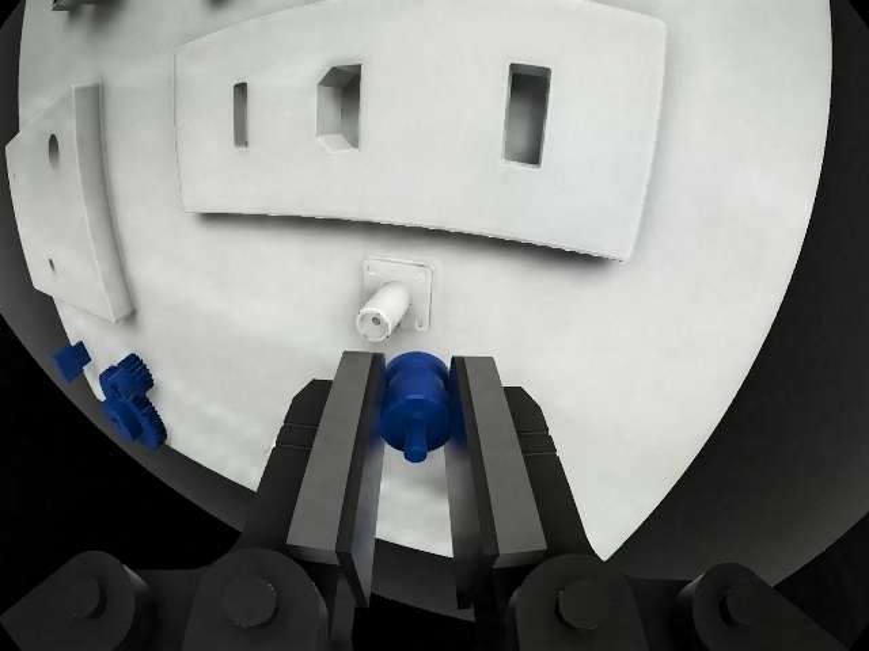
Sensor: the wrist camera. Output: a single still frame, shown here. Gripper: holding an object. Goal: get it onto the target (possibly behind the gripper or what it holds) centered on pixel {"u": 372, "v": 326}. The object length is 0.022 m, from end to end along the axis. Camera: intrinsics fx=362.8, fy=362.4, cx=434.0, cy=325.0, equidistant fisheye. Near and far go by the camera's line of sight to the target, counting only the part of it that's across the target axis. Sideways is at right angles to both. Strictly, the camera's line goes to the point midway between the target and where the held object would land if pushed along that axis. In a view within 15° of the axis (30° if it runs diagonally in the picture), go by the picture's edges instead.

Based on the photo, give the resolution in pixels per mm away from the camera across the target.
3.7
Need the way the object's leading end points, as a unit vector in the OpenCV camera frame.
[-0.03, -0.40, 0.92]
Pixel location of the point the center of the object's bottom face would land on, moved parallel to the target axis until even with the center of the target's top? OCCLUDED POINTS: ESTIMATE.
[424, 364]
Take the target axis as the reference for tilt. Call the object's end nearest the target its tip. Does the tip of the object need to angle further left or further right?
Further right
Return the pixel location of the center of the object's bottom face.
[416, 381]
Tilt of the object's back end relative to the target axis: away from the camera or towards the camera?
Towards
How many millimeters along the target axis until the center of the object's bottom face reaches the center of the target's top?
6.1 mm
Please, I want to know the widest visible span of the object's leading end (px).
70 px
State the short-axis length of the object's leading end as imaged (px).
59 px
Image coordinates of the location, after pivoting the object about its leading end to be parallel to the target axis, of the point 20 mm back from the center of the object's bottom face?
[382, 454]
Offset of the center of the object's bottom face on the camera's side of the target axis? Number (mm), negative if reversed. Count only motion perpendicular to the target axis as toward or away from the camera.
-1.5
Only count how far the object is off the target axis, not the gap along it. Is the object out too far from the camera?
Yes
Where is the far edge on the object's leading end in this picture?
[401, 406]
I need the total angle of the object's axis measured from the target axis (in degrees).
17.1°
